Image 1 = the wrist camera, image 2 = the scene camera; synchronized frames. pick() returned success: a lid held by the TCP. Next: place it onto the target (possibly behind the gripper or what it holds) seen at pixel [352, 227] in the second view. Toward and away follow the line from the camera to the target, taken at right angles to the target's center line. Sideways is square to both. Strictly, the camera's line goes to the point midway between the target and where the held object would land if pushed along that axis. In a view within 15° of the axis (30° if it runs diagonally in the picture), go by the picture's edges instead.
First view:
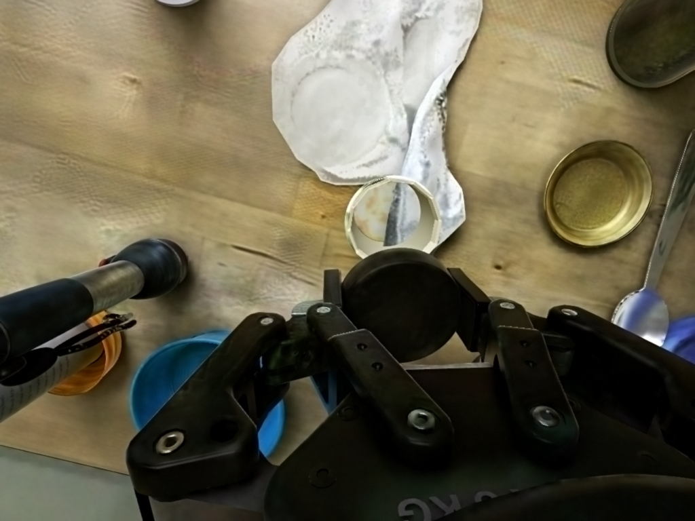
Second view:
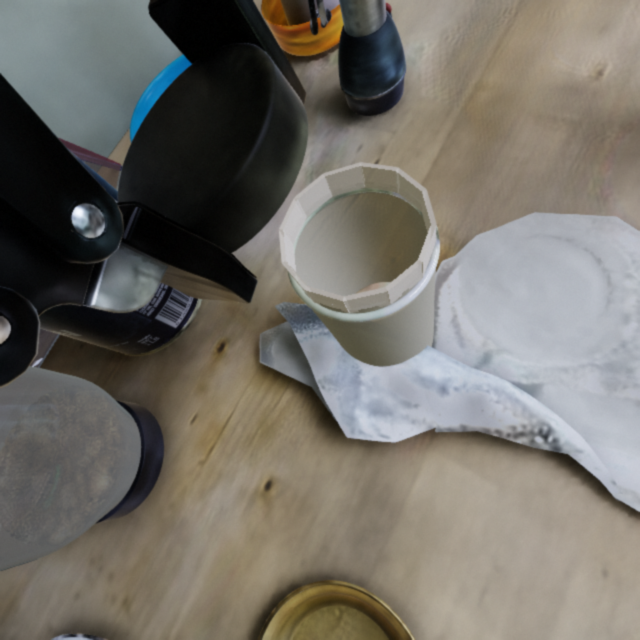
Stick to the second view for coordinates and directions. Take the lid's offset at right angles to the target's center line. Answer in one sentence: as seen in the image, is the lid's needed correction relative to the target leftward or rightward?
Its needed correction is rightward.
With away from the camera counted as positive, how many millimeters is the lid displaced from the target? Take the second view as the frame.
19.1 mm
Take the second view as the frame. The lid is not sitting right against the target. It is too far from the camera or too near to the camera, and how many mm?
Too far from the camera, by 19.1 mm.
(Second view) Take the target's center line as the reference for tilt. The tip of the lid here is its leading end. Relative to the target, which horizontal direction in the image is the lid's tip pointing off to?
Right
